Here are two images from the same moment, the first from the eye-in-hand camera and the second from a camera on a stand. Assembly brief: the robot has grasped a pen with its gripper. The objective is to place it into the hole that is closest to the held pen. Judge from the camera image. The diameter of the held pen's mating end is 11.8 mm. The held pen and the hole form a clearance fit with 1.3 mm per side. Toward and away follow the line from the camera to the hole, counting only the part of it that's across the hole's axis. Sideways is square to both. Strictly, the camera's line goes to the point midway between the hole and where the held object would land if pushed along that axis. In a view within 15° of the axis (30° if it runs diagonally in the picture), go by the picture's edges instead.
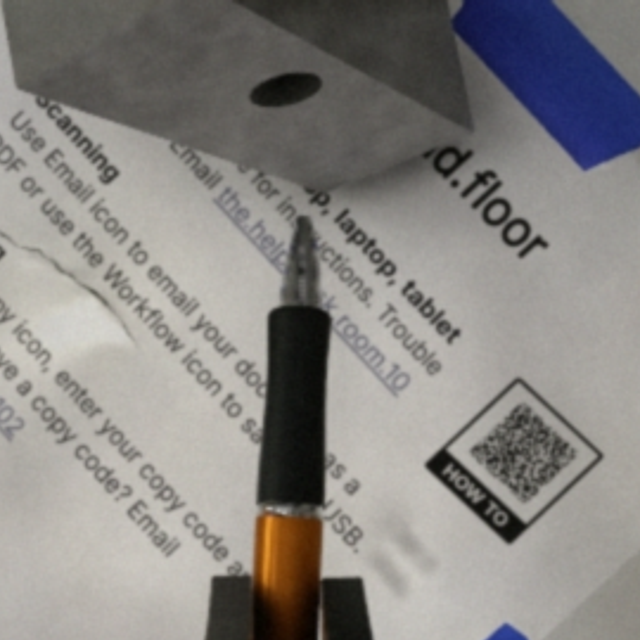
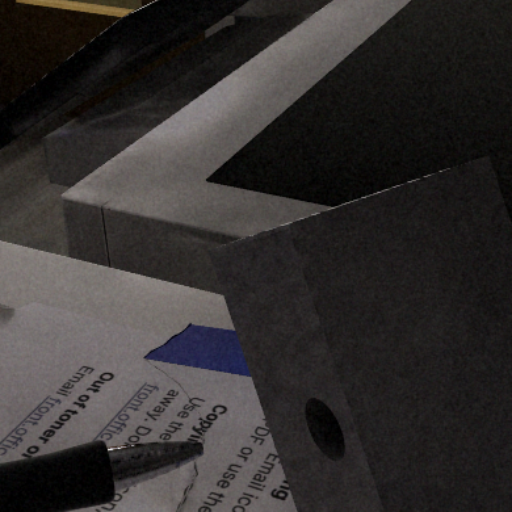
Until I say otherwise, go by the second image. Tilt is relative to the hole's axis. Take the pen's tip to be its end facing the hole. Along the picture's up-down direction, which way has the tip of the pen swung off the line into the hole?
Downward
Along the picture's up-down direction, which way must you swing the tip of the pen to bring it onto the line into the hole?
Upward
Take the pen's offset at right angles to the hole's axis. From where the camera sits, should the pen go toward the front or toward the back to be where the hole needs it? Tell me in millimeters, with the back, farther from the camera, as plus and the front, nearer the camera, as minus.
+5.1 mm
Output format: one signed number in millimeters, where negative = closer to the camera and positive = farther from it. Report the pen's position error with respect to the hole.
-5.1
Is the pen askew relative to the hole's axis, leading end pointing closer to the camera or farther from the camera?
closer
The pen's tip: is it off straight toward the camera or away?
Toward, by 8°.
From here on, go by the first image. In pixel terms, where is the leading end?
[304, 217]
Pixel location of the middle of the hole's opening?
[285, 90]
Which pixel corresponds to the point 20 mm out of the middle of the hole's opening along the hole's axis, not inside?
[305, 189]
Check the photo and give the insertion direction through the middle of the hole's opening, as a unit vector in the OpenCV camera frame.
[-0.19, -0.98, 0.08]
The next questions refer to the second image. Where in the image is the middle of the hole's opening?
[324, 429]
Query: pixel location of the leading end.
[202, 448]
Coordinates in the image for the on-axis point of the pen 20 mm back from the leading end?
[98, 472]
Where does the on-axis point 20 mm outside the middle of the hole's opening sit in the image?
[244, 468]
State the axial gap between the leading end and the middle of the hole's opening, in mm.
28.0
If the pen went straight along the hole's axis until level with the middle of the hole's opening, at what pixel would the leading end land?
[319, 394]
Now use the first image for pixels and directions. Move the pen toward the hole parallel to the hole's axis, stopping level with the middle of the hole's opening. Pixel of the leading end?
[276, 72]
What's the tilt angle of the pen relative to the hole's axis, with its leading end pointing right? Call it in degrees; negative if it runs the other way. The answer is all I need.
+13
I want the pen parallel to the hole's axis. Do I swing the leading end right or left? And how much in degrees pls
13° left
